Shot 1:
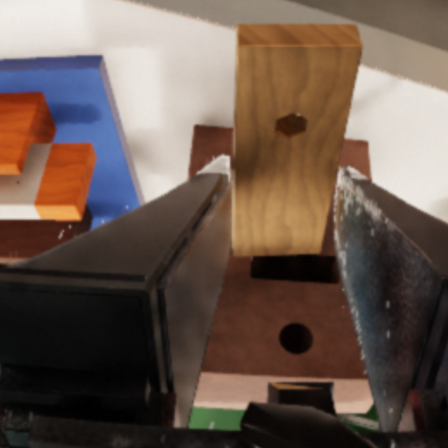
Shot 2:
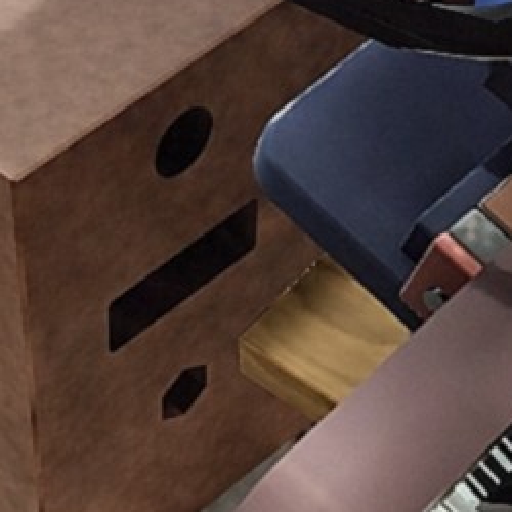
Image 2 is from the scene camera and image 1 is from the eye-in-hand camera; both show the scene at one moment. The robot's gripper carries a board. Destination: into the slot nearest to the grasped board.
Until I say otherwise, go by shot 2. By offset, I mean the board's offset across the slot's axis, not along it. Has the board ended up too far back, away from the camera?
Yes
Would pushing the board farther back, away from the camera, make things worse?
Yes
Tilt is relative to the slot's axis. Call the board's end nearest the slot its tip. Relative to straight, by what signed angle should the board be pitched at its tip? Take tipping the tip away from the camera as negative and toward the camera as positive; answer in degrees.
-2°
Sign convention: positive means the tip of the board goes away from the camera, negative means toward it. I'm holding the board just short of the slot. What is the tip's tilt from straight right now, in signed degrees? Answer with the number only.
-2
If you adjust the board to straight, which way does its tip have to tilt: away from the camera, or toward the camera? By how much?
Away from the camera, 2 degrees
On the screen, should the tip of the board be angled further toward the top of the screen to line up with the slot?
Yes
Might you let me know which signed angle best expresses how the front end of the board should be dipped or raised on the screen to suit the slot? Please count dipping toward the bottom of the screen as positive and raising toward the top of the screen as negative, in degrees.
-3°
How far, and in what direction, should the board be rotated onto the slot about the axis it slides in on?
5 degrees clockwise
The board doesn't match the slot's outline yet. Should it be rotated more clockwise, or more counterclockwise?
It should be rotated more clockwise.
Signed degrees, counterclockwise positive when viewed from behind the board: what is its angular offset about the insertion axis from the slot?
+5
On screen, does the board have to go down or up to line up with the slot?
Down
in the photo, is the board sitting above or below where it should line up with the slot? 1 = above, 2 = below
1
